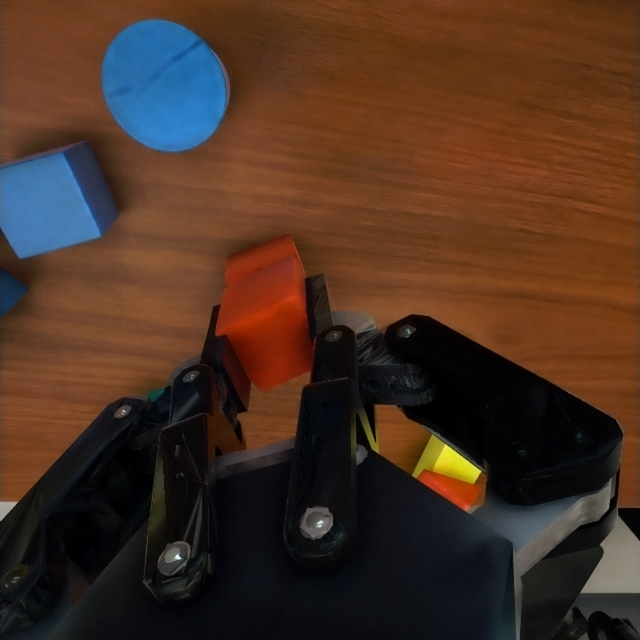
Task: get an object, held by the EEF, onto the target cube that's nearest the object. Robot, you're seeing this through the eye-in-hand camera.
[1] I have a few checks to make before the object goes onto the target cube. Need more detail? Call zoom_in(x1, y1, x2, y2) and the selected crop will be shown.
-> zoom_in(200, 240, 360, 400)
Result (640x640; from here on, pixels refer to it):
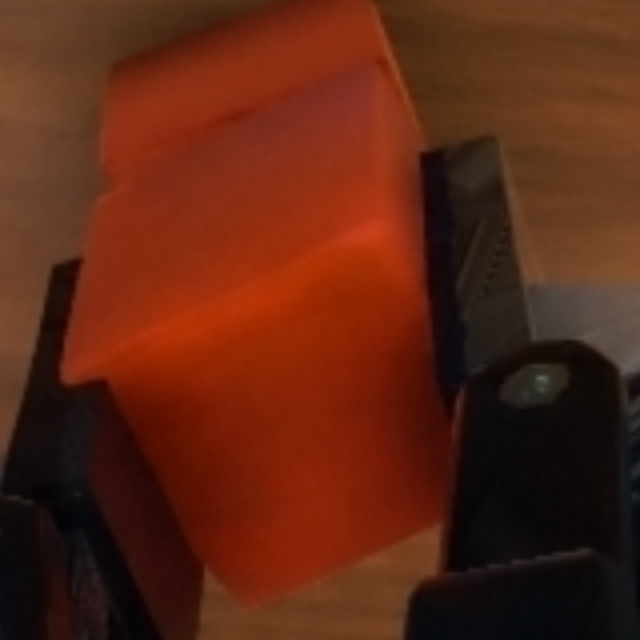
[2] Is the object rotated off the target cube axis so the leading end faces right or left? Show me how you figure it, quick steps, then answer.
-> Leading end at [310, 244]
30 mm back along its center line: [310, 432]
If it were straight, that would be at [338, 399]
The difference has a component of 32.8 px left
At about 12.53 px/mm, that's 32.8 / 12.53 = 2.6 mm
Its back end leans asin(2.6 / 30) = 5° that way, so its leading end points right
Answer: right
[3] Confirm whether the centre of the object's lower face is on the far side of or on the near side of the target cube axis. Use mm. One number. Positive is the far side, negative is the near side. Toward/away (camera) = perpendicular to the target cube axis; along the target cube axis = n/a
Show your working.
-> Leading end at [310, 244], target cube at [299, 246]
Gap along the axis ≈ 2.8 mm
Pushed straight on, it lands at [308, 232]
Its miss has a component of 12.1 px to the near side
Scale that way ≈ 9.6 px/mm
Offset = 12.1 / 9.6 = 1.3 mm
Answer: -1.3
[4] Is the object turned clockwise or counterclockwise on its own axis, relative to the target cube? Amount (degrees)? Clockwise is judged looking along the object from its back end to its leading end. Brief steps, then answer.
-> Across its leading end, its midline runs from [176, 310] to [447, 176]
Matched to the target cube, that would run from [164, 289] to [458, 198]
So it's rolled about 10° counterclockwise
Answer: 10 degrees counterclockwise
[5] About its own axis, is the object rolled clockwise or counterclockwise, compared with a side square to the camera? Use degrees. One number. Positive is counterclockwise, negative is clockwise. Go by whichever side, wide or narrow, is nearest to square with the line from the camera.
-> 30
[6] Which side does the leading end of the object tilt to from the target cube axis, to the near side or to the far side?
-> near side
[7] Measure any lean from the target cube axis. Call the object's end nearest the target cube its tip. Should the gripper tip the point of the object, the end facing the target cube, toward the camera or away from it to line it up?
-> Away from it
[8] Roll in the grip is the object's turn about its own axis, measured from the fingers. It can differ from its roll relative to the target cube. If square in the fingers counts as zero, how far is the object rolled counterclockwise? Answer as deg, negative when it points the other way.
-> 11
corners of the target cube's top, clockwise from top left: [94, 162], [390, 54], [489, 323], [214, 423]
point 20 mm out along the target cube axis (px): [315, 341]
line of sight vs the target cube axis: 25 degrees
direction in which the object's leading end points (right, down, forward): [-0.08, -0.54, 0.84]
